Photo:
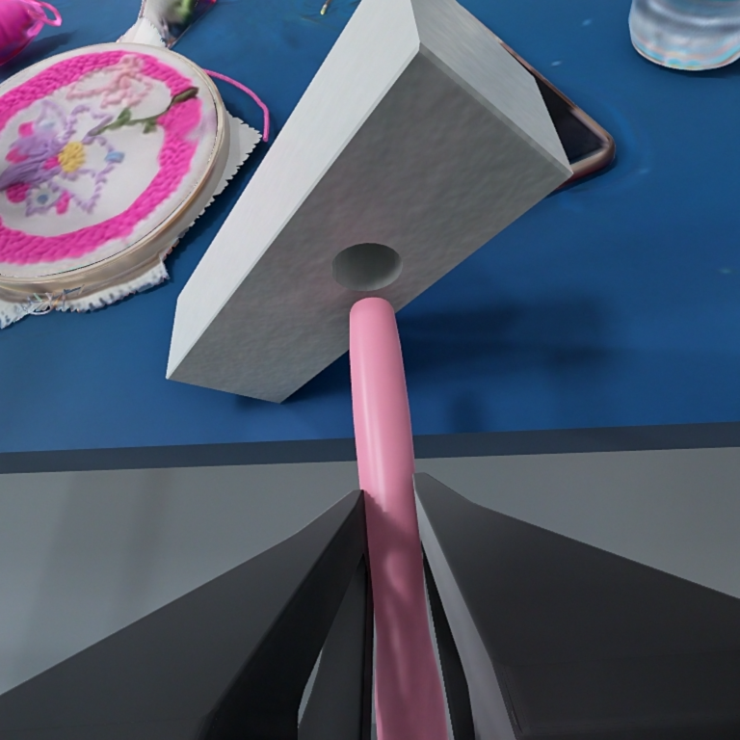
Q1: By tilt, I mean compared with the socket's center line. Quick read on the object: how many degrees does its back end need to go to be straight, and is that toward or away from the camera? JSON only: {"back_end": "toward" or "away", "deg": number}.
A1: {"back_end": "toward", "deg": 4}
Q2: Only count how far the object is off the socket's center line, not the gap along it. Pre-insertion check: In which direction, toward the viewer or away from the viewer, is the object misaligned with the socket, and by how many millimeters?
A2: Away from the viewer, 11.3 mm
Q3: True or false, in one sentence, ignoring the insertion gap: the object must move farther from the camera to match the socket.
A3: False, it must not move farther from the camera.
